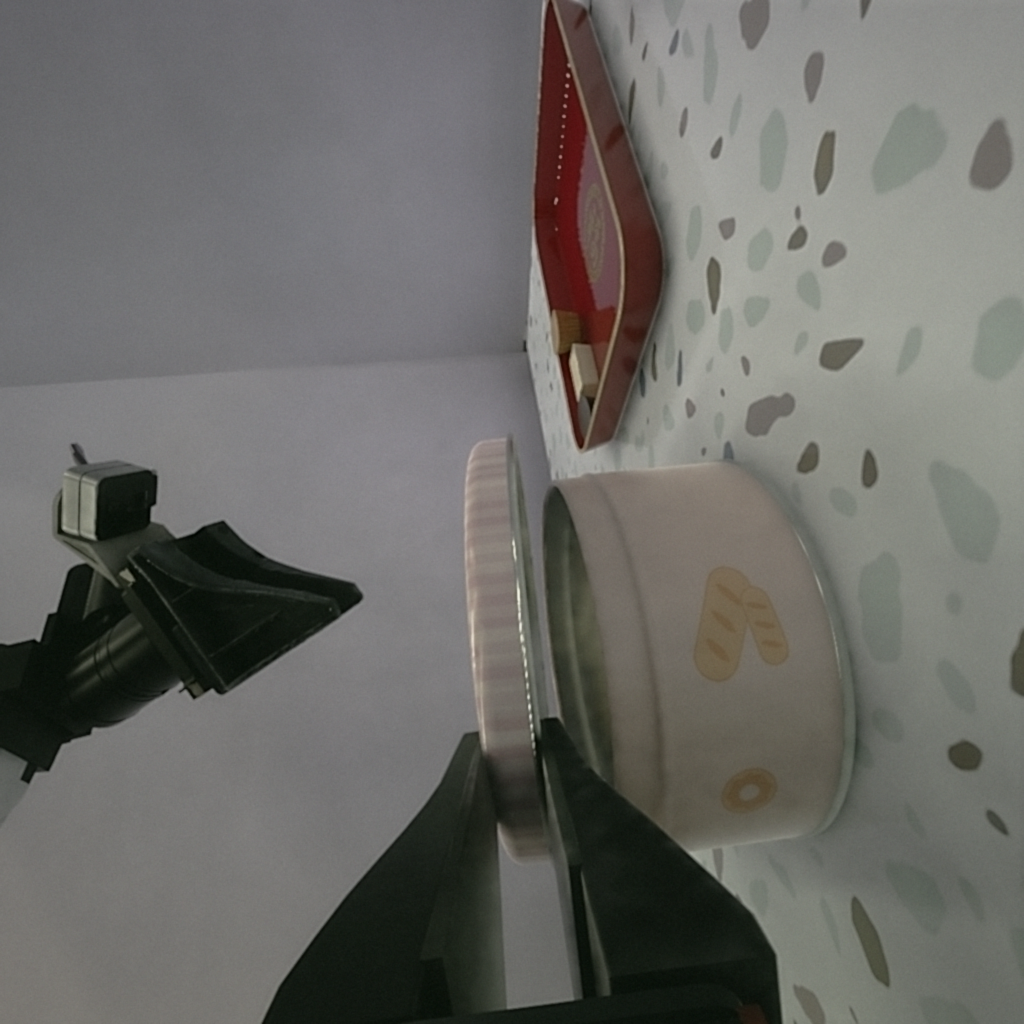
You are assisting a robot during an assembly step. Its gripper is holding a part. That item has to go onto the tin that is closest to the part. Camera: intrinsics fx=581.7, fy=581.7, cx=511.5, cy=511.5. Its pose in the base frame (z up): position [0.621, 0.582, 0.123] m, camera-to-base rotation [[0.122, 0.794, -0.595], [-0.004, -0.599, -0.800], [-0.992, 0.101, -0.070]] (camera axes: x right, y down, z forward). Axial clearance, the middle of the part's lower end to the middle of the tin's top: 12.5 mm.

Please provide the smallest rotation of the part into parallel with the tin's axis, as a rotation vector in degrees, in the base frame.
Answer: [-6, 4, 0]

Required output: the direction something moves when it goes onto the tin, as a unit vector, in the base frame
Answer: [0.00, 0.00, -1.00]

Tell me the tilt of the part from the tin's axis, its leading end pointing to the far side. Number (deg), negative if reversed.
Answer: -6.7

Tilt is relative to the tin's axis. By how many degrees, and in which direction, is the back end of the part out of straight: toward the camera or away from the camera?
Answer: 6.7°, away from the camera

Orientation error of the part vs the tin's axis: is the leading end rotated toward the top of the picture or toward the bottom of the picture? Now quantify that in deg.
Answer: down, 1.0°

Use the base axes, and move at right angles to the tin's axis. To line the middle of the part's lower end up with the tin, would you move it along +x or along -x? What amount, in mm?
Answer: 0 mm

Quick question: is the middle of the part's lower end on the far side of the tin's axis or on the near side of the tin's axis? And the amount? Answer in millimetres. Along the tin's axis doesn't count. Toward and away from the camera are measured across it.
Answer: Hard to tell from this view: somewhere between 31 mm to the near side and 19 mm to the near side. A closer look or another angle would help.

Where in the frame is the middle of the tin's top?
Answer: [568, 656]

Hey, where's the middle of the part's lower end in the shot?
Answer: [537, 633]

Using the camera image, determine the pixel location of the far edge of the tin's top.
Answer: [549, 655]

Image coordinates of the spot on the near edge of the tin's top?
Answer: [603, 657]

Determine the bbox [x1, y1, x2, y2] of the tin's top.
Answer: [540, 480, 615, 861]

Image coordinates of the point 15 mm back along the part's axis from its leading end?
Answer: [494, 637]

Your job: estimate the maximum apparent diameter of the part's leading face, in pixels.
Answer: 441 px

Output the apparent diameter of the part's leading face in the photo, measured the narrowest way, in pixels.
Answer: 12 px

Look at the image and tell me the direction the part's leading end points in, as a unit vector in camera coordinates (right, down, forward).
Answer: [0.99, -0.11, -0.05]

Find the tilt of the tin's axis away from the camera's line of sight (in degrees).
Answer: 82.1°

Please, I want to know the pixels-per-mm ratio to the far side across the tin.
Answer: 0.4

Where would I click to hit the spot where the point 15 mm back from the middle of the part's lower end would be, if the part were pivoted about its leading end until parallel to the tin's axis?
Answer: [494, 638]
